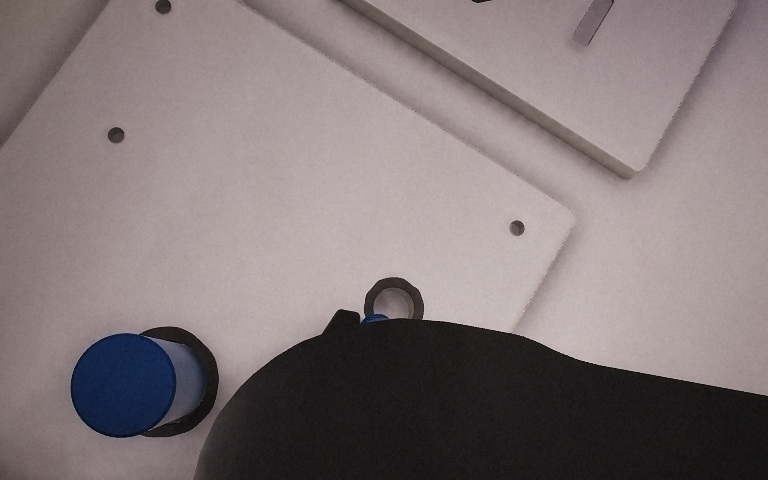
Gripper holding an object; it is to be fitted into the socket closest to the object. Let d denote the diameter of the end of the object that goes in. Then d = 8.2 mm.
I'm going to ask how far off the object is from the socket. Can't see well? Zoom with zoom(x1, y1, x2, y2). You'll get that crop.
zoom(290, 270, 430, 410)
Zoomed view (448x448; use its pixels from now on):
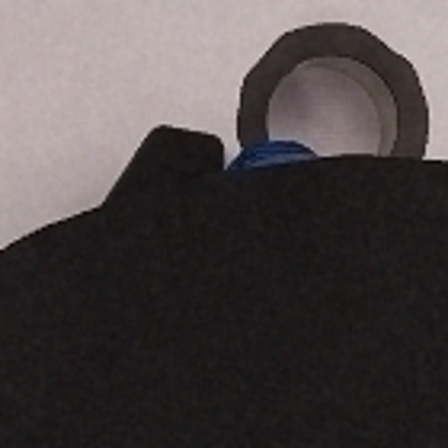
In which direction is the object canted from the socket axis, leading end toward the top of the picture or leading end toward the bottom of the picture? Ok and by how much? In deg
Unclear from this view: somewhere between 22° up and 22° down. A closer look or another angle would help.
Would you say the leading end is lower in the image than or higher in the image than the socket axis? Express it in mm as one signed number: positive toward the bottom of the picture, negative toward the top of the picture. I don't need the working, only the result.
5
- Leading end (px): (276, 202)
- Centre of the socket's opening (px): (333, 121)
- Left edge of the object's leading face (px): (212, 201)
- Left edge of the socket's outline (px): (266, 120)
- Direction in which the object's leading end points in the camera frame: [-0.07, -0.06, 1.00]
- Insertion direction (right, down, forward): [-0.10, 0.15, 0.98]
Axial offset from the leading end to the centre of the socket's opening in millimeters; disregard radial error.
Unclear from nearly end-on: about 0 to 8 mm. A side view would settle it.
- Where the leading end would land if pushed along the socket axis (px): (274, 203)
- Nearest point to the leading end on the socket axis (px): (336, 119)
